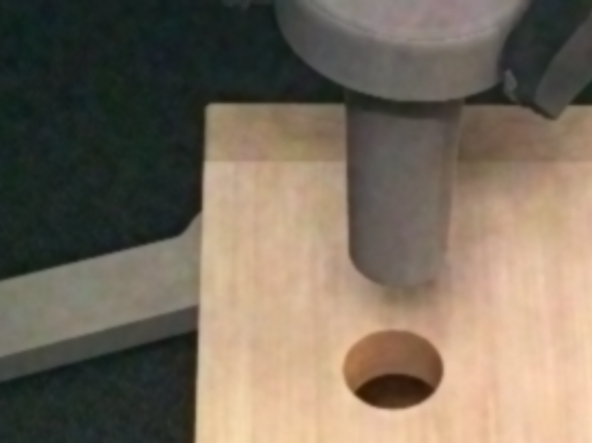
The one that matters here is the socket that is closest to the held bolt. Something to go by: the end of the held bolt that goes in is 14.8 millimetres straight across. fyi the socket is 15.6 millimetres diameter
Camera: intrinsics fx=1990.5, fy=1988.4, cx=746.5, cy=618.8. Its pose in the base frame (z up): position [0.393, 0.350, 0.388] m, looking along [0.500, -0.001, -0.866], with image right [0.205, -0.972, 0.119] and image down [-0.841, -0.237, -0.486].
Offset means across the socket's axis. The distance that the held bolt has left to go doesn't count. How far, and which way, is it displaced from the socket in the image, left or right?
2 mm right

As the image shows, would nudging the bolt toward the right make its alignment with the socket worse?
Yes
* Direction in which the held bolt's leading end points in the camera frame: [-0.17, 0.55, 0.82]
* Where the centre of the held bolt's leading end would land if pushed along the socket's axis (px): (402, 348)

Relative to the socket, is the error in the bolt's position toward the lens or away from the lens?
Away from the lens

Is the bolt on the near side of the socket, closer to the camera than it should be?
No
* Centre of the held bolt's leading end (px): (397, 253)

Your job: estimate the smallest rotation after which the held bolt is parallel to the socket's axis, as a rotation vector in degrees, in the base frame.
[-2, -5, 0]

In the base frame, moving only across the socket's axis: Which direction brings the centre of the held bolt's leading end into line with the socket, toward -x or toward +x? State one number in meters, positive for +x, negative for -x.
-0.004
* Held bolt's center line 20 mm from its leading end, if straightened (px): (392, 161)
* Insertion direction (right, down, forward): [-0.12, 0.49, 0.87]

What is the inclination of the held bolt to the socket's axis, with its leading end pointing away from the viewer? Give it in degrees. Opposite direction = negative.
-4
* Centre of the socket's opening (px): (393, 368)

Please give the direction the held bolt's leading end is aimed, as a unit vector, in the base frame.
[-0.09, 0.04, -1.00]
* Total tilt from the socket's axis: 6°
